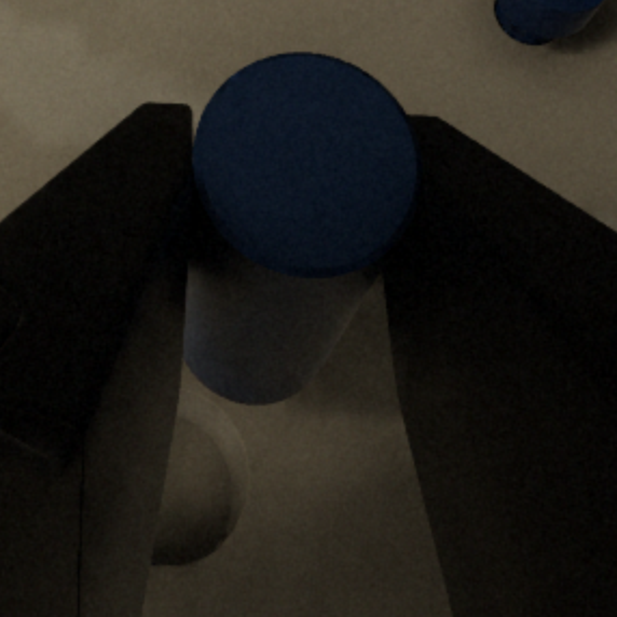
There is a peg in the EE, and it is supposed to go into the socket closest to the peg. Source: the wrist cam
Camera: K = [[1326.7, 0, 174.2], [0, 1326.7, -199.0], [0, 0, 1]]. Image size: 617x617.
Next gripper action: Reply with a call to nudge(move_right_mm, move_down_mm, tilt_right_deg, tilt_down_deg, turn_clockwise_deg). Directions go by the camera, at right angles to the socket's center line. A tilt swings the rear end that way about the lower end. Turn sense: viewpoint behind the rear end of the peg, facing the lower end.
nudge(-7.0, 11.6, 3, -1, 0)
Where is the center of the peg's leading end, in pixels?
(252, 319)
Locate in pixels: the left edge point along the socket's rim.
(89, 473)
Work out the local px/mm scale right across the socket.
9.4
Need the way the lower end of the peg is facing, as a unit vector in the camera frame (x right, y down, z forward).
[-0.03, 0.55, 0.83]
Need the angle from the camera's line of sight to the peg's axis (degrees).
13
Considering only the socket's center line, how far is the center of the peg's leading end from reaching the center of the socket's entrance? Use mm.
Unclear when looking along the axis: probably 5 to 21 mm. A look from the side would settle it.
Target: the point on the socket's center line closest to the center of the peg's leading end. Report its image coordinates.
(183, 445)
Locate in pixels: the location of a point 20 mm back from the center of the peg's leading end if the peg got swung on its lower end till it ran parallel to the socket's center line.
(282, 263)
